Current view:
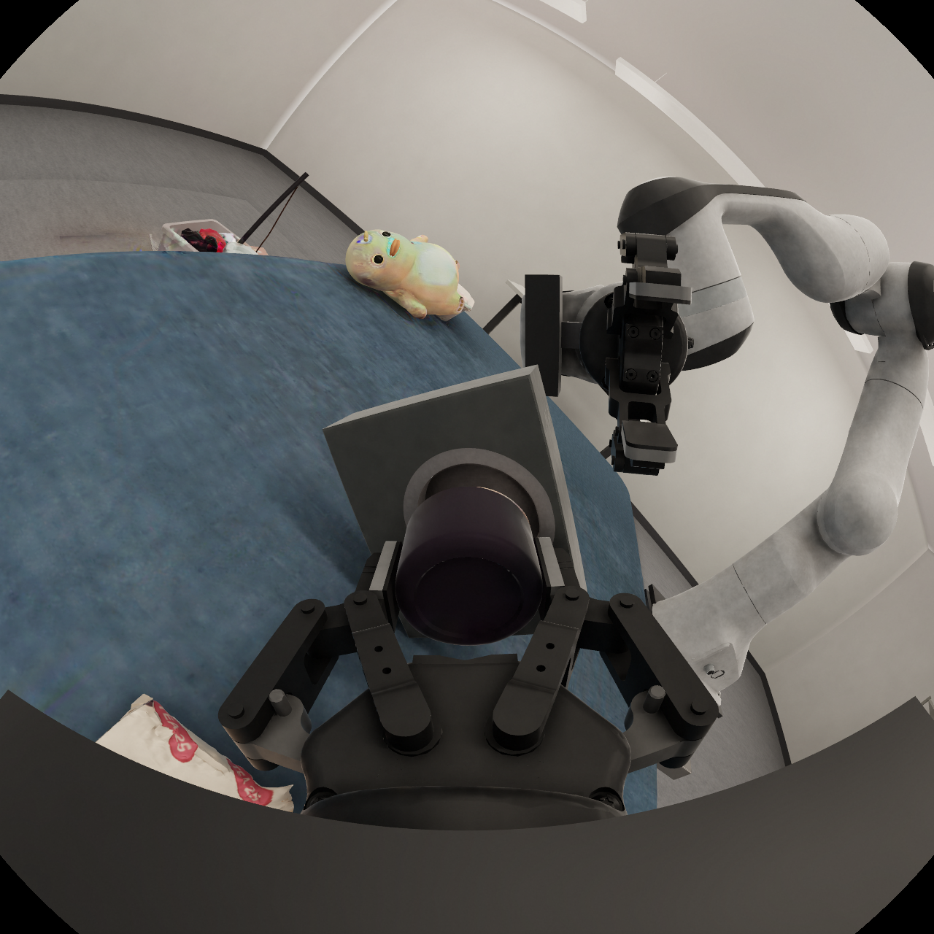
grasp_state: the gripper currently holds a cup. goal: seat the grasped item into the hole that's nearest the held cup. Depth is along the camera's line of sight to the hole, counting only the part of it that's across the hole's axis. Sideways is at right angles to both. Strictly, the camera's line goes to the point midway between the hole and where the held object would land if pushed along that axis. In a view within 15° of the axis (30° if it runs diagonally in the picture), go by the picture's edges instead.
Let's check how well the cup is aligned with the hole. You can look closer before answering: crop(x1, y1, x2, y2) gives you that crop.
crop(400, 420, 630, 650)
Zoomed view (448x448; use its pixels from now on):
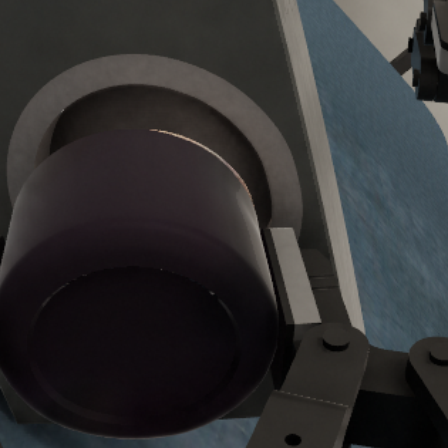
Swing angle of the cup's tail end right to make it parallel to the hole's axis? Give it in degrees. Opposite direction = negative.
-14
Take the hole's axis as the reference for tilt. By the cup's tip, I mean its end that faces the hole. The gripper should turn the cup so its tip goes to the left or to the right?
So the tip goes to the right.
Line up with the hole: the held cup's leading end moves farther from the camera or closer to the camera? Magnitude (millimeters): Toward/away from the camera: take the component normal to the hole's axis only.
4.1 mm closer
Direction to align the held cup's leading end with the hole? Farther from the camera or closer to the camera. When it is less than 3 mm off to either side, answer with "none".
closer
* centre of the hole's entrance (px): [149, 199]
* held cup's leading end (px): [136, 236]
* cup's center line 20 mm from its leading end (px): [135, 285]
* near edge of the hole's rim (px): [199, 97]
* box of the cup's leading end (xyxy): [16, 126, 255, 328]
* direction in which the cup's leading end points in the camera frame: [0.01, -0.38, 0.93]
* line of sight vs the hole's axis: 32 degrees
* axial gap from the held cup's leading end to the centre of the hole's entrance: 10.7 mm
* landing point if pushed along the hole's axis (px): [147, 214]
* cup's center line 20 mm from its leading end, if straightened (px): [112, 282]
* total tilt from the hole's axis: 15 degrees
